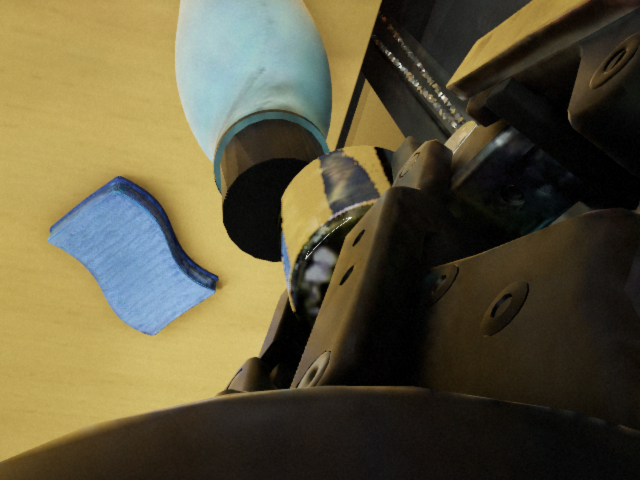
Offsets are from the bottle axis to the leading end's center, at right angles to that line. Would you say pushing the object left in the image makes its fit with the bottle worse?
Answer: No

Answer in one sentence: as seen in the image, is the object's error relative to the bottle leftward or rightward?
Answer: Its error is rightward.

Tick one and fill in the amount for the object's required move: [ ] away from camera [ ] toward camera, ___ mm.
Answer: Away from camera, 6.6 mm
